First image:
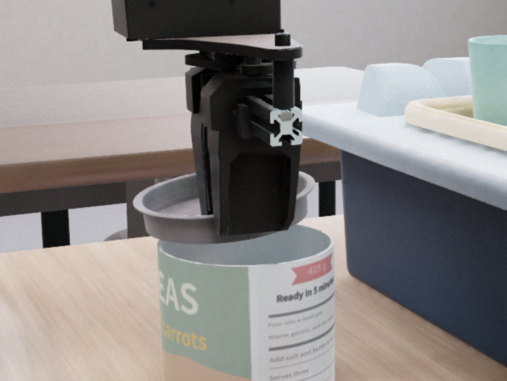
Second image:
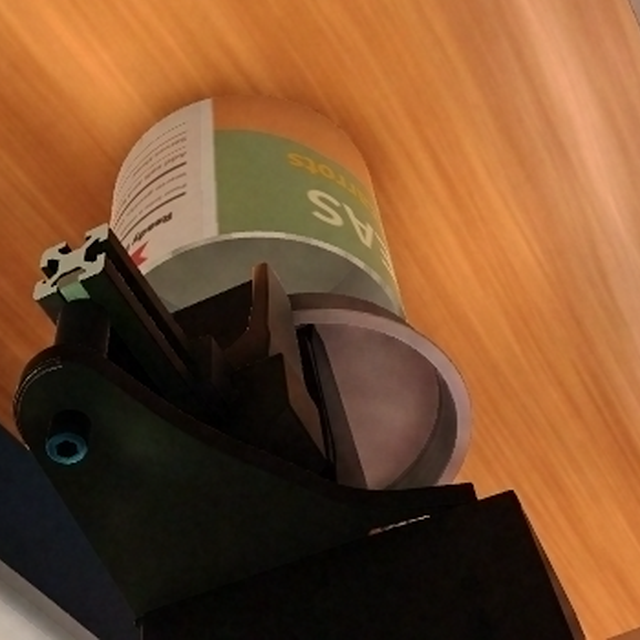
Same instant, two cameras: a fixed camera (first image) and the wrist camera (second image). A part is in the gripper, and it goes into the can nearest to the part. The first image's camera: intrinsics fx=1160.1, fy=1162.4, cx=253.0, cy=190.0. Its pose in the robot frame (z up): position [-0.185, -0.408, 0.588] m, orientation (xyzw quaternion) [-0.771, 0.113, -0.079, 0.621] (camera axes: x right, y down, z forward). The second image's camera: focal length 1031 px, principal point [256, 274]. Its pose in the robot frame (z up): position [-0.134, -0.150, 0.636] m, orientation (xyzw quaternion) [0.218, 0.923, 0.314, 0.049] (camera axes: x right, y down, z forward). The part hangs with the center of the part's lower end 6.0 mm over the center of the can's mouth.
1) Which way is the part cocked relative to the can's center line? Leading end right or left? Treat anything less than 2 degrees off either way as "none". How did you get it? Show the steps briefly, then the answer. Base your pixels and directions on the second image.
Leading end at [296, 414]
10 mm back along its center line: [304, 448]
If it were straight, that would be at [300, 450]
The difference has a component of 4.2 px right
At about 5.17 px/mm, that's 4.2 / 5.17 = 0.8 mm
Its back end leans asin(0.8 / 10) = 5° that way, so its leading end points left
So: Left

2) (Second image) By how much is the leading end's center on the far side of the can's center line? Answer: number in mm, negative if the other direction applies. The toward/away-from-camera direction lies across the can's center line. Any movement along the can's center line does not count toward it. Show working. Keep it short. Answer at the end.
The second image: leading end at [296, 414], can at [253, 360]
The first image: leading end at [227, 218], can at [245, 241]
Let g be the gap along the axis, d the offset away from the second image's camera, and s the offset to the right in the second image
s ≈ 7.6 mm
In the second image it looks 11.2 mm out along the axis: 0.67 g + 0.75 d - 0.02 s = 11.2
In the first image it looks 8.6 mm out along the axis: 0.97 g + 0.26 d + 0.03 s = 8.6
Solving: g = 6.0 mm, d = 9.8 mm
So: 9.8

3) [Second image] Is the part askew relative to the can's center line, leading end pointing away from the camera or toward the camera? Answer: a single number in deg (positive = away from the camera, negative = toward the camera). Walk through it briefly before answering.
If it were straight, the part would be seen about 45° from end-on
It's seen about 42° from end-on
Its back end leans 45 - 42 = 3° toward the camera, so its leading end points away from the camera
So: 3
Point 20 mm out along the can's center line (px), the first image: [244, 186]
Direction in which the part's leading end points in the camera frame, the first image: [0.10, 0.96, 0.25]
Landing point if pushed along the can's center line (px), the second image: [294, 393]
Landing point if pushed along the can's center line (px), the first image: [227, 234]
